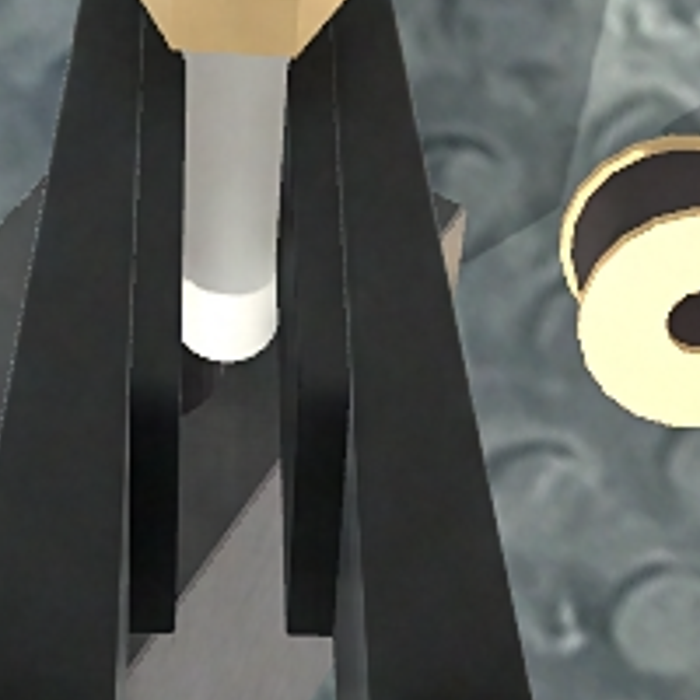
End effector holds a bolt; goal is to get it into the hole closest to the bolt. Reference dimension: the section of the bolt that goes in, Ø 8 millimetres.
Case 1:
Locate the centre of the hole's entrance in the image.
(146, 358)
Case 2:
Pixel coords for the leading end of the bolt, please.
(225, 319)
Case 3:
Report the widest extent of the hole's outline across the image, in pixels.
156
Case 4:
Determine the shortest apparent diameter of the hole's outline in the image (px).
126
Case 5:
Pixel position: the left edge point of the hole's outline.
(68, 356)
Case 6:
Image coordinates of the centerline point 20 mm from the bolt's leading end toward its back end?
(232, 159)
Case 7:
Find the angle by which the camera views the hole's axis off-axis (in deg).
38
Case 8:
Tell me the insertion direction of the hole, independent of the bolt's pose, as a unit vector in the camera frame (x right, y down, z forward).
[-0.04, 0.78, 0.62]
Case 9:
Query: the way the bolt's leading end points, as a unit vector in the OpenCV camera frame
[-0.03, 0.73, 0.68]
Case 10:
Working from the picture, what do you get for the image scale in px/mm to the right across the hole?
12.5
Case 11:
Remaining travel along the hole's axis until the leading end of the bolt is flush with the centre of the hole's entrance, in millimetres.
8 mm
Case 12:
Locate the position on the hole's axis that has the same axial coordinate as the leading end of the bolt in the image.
(147, 291)
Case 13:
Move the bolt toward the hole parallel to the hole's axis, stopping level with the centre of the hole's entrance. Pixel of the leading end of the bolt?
(223, 386)
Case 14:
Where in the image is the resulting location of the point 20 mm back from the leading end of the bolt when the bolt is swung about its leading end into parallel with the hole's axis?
(233, 142)
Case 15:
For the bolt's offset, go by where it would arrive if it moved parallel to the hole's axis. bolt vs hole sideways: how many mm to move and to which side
6 mm, left
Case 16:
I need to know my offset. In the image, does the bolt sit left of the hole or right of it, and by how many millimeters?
Right of it, 6 mm
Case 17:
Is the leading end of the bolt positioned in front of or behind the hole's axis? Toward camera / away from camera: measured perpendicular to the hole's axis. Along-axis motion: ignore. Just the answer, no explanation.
in front
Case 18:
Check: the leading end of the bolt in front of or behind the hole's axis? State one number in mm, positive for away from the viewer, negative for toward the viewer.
-3
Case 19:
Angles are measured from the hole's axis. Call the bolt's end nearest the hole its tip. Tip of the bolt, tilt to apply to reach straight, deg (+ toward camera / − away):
5°
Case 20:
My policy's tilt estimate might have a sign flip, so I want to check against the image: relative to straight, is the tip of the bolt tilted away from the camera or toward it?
The tip is tilted away from the camera.
